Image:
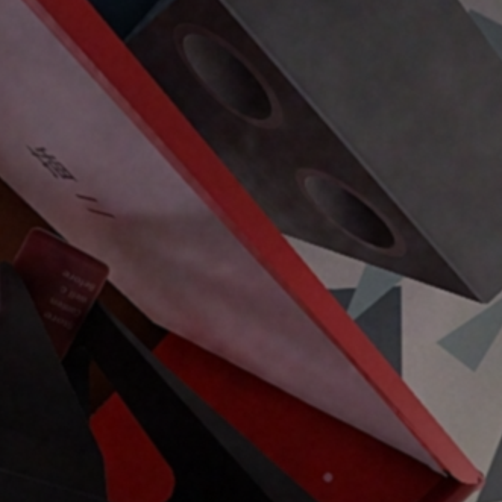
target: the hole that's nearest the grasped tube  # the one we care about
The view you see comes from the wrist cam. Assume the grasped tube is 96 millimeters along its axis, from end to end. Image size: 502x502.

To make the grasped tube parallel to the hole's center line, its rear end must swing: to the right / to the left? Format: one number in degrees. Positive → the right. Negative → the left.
-14

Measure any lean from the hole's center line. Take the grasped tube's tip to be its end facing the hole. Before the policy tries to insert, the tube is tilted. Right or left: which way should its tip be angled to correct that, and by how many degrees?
Right, 14 degrees

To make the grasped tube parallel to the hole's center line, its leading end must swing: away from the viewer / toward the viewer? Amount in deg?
toward, 4°

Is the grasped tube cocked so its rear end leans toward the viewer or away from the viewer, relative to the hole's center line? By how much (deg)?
toward, 4°

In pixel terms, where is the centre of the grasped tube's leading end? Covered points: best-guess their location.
(73, 245)

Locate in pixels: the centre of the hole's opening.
(226, 78)

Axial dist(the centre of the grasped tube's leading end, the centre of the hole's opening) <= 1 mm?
no

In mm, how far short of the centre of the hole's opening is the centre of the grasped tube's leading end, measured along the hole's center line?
53.9 mm

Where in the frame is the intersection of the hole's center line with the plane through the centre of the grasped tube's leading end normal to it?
(73, 245)

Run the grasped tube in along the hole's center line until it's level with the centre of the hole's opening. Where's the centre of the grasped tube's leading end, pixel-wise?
(225, 79)
